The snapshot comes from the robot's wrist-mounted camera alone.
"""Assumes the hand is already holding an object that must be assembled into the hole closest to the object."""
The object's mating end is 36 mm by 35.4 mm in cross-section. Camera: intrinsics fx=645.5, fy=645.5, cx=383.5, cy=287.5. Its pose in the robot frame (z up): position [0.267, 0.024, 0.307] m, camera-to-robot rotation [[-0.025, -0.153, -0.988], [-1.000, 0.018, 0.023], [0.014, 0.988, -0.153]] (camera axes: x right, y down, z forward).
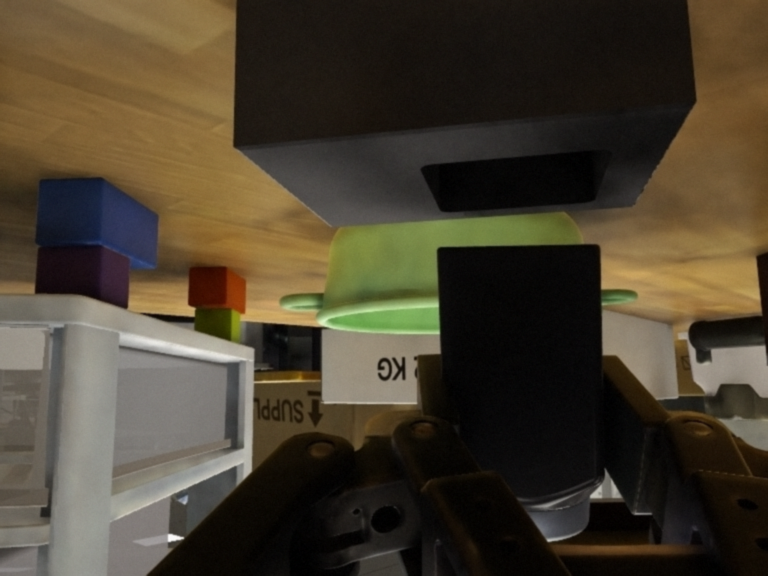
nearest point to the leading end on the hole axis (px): (517, 237)
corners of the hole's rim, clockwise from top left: (418, 165), (614, 148), (594, 202), (441, 213)
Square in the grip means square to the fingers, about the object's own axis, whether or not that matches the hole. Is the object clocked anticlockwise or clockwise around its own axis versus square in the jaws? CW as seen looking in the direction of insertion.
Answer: anticlockwise
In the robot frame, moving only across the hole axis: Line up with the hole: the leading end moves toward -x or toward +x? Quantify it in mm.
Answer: +x, 8.6 mm
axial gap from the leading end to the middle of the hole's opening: 12.4 mm
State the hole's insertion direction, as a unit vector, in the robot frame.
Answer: [0.00, 0.00, -1.00]
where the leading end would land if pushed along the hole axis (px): (514, 196)
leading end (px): (517, 245)
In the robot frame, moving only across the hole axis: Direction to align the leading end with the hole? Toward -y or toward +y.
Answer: +y
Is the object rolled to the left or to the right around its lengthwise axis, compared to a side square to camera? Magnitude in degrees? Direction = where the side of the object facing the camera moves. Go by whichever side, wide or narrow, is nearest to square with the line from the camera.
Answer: 0 deg
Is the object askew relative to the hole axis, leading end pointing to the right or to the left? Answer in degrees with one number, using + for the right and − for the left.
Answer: 2
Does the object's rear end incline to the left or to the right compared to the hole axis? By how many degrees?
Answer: left, 2 deg
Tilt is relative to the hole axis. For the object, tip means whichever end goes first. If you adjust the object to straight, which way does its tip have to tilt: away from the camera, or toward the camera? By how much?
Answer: Away from the camera, 12 degrees
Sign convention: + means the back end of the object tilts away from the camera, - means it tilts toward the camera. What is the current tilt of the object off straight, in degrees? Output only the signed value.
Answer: +12
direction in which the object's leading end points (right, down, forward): [-0.02, -1.00, -0.06]
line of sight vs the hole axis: 73 deg
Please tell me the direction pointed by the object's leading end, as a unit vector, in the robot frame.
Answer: [0.21, 0.00, -0.98]
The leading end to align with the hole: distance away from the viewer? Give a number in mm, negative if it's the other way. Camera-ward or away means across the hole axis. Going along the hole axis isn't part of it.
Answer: -8.8
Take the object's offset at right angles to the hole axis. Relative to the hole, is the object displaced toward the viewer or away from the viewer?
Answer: Away from the viewer
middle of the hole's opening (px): (514, 185)
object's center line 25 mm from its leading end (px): (517, 347)
